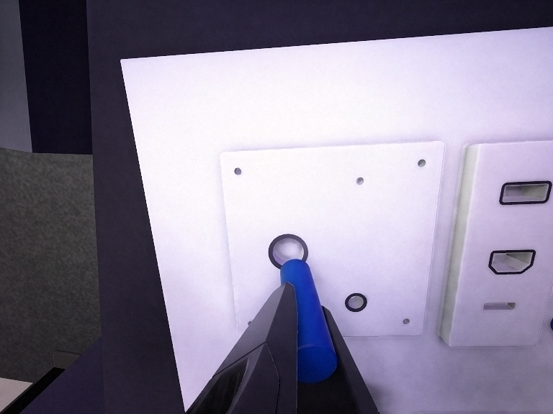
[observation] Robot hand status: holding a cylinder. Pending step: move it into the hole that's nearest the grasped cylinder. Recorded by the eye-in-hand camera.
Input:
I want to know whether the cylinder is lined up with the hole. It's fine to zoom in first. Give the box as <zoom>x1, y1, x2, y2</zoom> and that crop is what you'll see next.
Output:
<zoom>200, 214, 400, 414</zoom>
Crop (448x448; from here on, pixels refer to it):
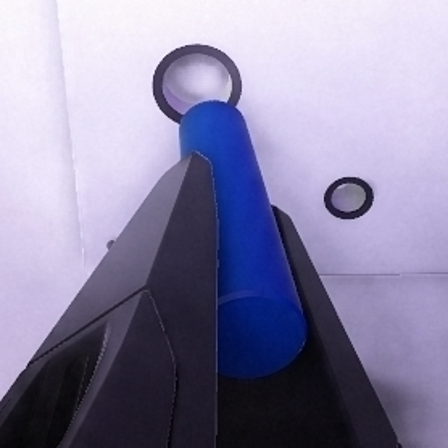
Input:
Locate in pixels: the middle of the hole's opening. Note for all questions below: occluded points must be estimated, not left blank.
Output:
(196, 86)
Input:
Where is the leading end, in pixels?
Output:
(212, 129)
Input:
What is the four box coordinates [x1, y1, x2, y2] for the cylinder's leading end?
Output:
[178, 99, 246, 158]
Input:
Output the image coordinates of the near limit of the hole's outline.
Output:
(194, 53)
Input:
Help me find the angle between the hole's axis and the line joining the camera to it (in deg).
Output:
25°
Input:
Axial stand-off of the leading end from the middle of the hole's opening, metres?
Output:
0.0052 m
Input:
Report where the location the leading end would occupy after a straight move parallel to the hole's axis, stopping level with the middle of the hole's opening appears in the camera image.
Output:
(211, 118)
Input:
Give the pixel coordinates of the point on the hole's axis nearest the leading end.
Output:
(197, 96)
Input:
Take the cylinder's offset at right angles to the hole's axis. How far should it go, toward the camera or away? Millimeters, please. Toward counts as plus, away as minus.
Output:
+8.7 mm
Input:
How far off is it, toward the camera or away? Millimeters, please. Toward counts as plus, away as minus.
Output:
-8.7 mm
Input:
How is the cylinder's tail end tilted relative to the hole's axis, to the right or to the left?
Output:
right
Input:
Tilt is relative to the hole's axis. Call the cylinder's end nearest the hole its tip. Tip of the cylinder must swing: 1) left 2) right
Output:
2
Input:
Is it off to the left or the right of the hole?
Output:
right
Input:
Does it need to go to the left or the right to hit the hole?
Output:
left
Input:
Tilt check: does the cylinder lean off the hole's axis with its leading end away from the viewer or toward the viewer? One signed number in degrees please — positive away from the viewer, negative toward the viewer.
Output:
-4
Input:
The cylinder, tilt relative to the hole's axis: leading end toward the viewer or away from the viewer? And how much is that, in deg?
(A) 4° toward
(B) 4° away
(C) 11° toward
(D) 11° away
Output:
A
